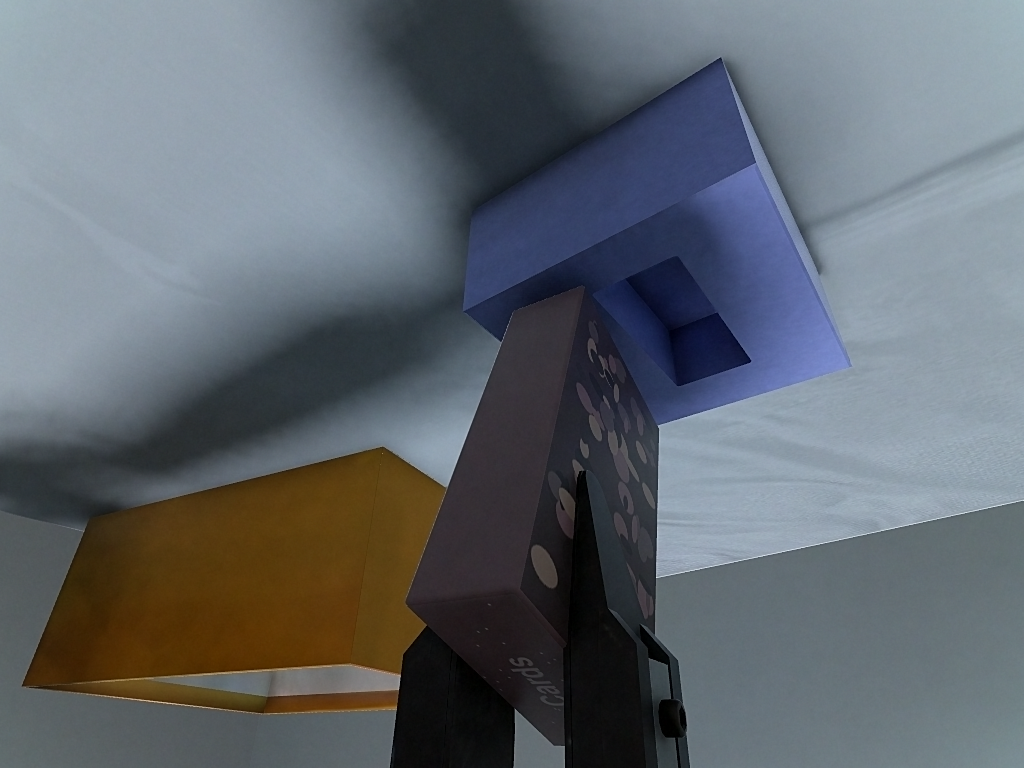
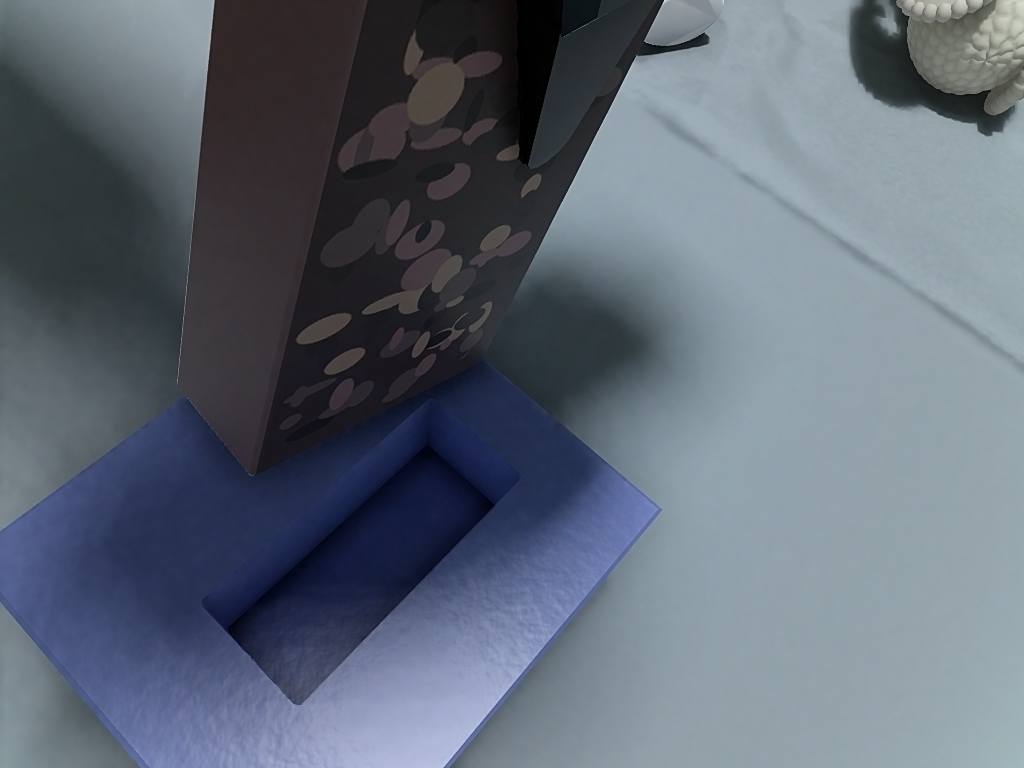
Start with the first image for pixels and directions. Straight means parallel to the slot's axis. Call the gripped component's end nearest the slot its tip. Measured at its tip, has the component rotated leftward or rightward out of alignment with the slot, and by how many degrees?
Rightward, 6°

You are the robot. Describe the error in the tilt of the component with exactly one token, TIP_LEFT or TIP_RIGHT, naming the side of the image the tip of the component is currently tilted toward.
TIP_RIGHT

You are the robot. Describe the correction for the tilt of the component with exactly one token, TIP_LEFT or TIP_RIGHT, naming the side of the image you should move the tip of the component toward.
TIP_LEFT

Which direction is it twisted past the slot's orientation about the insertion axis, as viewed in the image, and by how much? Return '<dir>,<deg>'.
clockwise,6

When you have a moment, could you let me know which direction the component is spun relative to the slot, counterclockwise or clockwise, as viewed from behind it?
Clockwise

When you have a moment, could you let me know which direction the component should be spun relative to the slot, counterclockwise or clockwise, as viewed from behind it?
Counterclockwise

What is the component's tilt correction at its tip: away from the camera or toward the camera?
The tip needs 18° toward the camera.

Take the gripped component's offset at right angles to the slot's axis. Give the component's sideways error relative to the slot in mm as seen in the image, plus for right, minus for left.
-26.8 mm
